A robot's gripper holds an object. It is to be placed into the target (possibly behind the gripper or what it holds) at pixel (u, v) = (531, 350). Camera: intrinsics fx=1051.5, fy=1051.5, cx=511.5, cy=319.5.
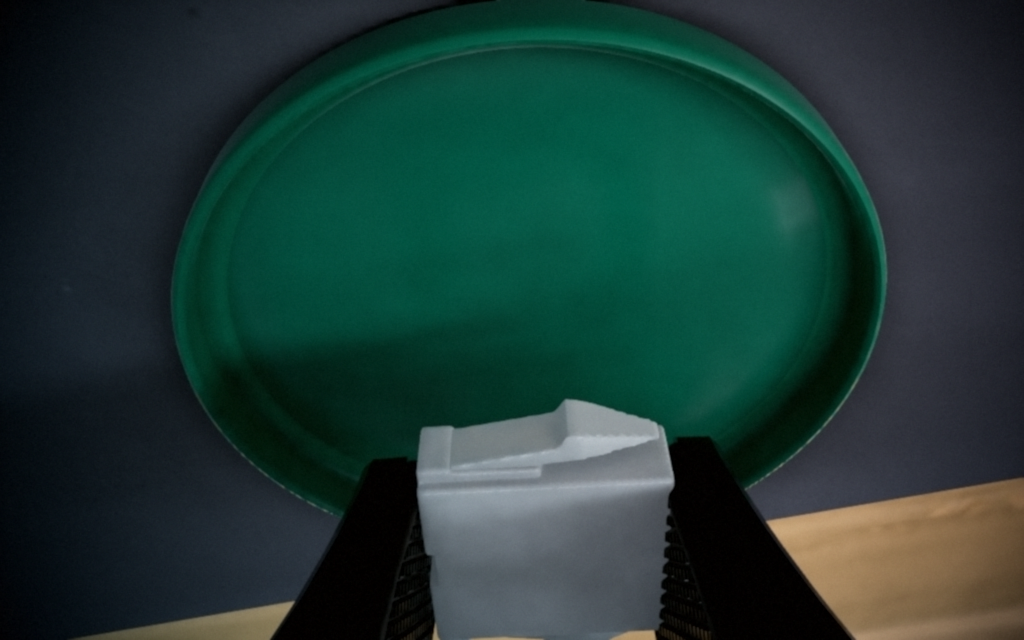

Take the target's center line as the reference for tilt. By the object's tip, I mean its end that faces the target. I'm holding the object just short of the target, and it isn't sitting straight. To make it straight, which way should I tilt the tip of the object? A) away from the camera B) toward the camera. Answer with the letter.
B
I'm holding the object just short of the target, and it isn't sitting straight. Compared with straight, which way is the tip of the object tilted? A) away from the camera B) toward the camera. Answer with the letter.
A
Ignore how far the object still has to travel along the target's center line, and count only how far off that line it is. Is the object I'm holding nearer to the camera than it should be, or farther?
It's farther than it should be.
